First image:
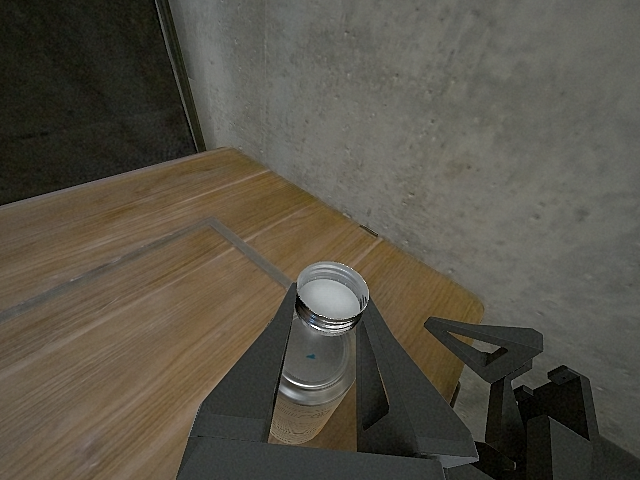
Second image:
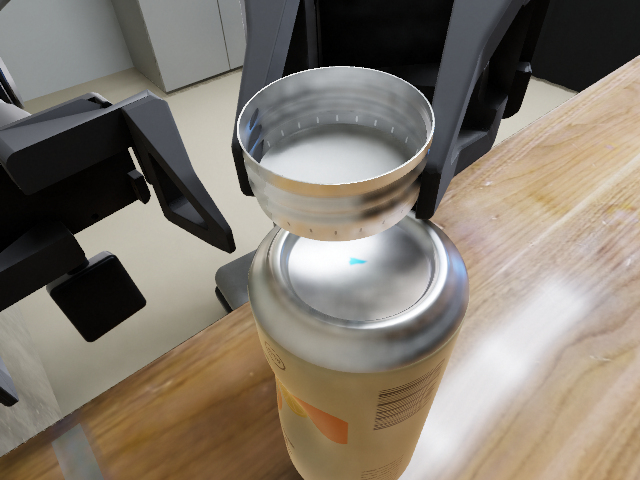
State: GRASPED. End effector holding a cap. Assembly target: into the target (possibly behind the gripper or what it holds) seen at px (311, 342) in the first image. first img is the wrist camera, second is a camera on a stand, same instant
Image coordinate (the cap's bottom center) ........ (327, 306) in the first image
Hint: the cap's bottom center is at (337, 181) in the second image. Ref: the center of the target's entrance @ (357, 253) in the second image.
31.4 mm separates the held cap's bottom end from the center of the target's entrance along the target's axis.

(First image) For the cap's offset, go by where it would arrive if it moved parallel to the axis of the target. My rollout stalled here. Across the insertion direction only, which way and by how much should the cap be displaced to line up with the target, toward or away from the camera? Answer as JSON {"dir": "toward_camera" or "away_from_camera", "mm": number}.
{"dir": "toward_camera", "mm": 7.8}
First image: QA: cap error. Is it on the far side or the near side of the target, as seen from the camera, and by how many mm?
Far side, 7.8 mm
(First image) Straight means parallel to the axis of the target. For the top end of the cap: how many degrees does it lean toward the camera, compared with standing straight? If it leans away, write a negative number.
-5°
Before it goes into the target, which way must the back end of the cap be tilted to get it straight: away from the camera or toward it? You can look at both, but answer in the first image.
The back end must be tilted 5° toward the camera.
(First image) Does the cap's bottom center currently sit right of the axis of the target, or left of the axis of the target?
right
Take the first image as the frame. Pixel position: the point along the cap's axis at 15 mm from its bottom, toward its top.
(332, 289)
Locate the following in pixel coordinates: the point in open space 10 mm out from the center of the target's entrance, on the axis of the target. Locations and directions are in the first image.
(313, 335)
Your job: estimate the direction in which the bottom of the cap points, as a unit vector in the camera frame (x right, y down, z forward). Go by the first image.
[-0.16, 0.77, 0.62]
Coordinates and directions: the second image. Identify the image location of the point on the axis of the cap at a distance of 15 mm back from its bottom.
(334, 125)
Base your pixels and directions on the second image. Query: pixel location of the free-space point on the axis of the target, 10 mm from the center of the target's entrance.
(359, 229)
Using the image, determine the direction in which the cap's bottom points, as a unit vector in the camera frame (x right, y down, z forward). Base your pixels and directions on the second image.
[0.06, 0.63, 0.77]
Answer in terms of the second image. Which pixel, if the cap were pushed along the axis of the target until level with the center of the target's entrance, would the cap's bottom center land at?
(337, 269)
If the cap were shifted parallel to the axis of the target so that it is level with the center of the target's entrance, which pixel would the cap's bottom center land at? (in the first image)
(319, 332)
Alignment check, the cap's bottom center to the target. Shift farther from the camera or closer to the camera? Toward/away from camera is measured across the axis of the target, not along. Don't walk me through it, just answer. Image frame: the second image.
farther
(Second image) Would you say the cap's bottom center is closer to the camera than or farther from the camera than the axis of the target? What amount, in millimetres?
closer, 6.1 mm
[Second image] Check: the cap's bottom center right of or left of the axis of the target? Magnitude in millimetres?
left, 5.7 mm
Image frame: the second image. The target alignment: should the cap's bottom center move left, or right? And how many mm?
right, 5.7 mm
